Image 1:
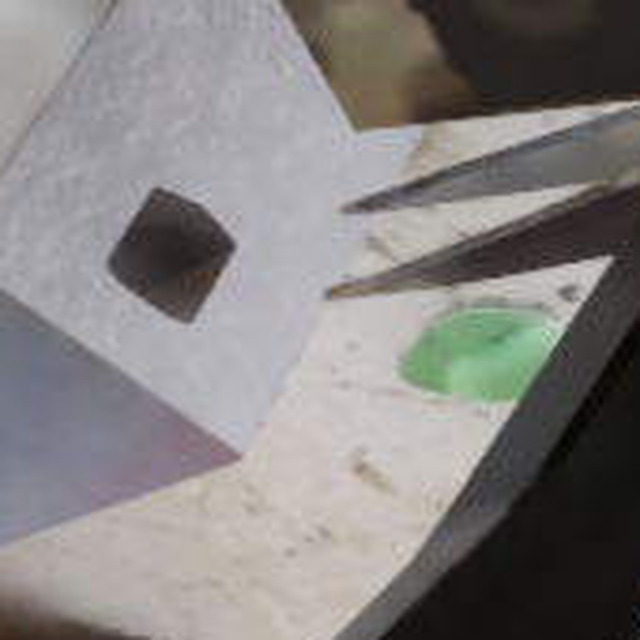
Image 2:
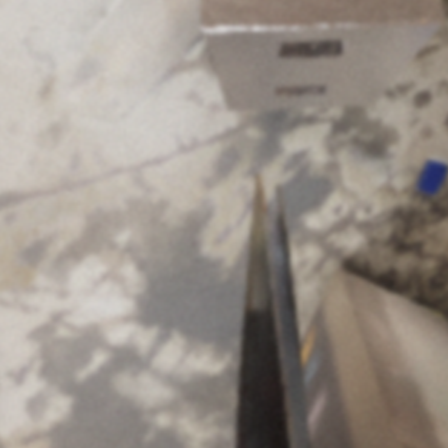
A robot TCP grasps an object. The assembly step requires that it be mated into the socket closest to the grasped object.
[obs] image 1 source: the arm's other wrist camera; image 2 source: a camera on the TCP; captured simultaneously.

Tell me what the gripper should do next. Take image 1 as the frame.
Swing the object's back end 4° toward the top of the picture and 7° further from the camera, pivoting on its leading end. Roll it 22° clockwise, as seen from its back end. Move the object 5.8 mm toward the top of the picture and 3.3 mm nearer to the camera. Then guide it straight in.
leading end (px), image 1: (334,252)
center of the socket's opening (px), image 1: (174,252)
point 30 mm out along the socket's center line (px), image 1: (347,166)
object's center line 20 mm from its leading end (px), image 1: (447,225)
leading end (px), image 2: (268,178)
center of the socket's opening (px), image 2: (312,50)
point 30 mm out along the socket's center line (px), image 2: (321,265)
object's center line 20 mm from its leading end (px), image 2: (271,325)
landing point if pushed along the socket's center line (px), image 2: (265,51)
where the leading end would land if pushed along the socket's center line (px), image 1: (233,298)
